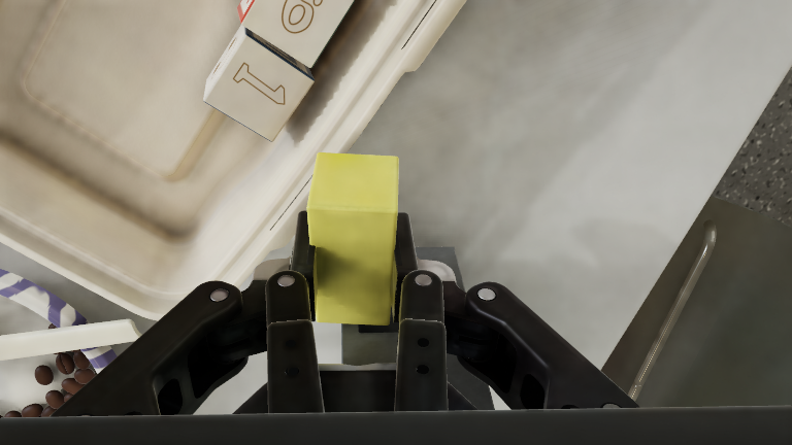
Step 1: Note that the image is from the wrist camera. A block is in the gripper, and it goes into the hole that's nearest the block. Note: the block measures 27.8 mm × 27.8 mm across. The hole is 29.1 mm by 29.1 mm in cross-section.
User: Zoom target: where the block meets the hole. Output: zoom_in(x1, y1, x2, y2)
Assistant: zoom_in(250, 120, 510, 380)
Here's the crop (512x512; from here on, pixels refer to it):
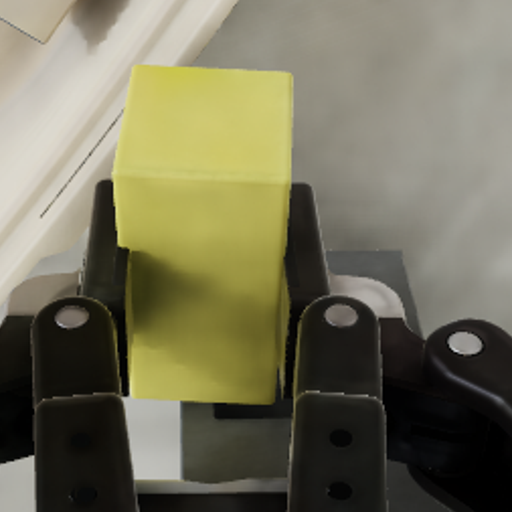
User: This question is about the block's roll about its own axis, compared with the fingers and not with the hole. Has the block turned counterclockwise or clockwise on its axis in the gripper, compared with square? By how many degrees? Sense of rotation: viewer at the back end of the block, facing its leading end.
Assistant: clockwise, 5°
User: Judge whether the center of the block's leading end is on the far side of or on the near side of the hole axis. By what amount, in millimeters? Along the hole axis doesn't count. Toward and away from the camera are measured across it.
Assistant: far side, 1.2 mm
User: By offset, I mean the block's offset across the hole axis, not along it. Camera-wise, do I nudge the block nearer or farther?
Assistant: nearer
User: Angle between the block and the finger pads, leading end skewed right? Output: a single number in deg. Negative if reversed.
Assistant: 2
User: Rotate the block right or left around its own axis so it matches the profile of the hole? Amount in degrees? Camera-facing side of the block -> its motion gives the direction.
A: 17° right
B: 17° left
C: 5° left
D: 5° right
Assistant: D
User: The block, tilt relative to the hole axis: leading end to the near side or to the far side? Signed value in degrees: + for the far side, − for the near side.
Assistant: 7
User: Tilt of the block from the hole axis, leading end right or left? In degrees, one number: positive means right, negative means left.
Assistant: 0
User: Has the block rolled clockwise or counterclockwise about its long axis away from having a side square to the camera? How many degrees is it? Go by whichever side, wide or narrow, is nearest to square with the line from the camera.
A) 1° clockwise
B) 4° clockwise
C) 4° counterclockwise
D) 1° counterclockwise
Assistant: B
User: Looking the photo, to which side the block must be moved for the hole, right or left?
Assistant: Right
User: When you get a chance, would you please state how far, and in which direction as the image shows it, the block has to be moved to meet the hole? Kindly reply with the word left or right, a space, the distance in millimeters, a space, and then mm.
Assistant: right 15.5 mm
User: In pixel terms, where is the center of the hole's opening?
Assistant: x=283, y=362
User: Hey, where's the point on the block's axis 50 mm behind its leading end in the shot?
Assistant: x=207, y=164
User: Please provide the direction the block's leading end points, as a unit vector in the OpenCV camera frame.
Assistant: [-0.05, 0.71, 0.70]
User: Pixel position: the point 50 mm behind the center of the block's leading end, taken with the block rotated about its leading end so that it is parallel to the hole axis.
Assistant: x=210, y=142
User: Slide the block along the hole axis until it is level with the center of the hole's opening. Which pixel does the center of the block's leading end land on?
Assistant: x=207, y=355
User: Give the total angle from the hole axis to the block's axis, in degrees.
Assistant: 7°
